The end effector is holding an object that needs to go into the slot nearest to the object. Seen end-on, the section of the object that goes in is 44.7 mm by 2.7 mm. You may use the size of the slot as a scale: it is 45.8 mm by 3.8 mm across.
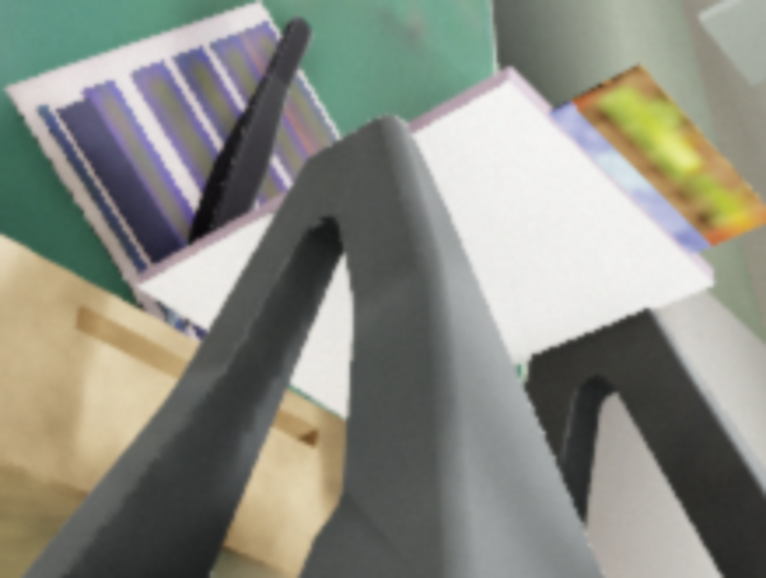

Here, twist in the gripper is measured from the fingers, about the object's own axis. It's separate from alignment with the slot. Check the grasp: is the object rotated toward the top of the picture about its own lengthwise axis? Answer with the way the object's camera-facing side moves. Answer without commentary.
yes

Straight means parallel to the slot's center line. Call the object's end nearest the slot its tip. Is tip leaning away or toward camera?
away

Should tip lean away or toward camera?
toward

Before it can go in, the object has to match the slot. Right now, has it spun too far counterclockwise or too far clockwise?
clockwise

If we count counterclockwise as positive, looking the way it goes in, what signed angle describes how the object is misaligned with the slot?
-6°

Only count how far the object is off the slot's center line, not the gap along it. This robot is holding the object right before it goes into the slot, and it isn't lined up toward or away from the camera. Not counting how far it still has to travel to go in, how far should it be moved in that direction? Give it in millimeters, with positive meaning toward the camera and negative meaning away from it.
+6.7 mm

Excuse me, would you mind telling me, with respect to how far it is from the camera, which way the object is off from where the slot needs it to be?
Too far from the camera

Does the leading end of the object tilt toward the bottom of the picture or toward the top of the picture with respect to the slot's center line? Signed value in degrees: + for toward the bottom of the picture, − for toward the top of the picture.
0

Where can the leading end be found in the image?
(258, 355)

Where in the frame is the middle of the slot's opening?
(207, 382)

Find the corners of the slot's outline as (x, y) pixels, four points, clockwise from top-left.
(79, 303), (317, 427), (316, 449), (74, 328)

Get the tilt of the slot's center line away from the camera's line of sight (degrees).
48

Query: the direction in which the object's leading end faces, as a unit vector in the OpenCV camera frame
[-0.80, 0.40, 0.45]

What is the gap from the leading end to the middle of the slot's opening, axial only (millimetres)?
4.8

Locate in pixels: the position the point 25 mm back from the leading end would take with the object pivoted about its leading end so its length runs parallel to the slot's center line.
(390, 293)

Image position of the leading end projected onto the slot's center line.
(231, 371)

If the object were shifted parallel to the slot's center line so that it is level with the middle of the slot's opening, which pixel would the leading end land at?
(235, 366)
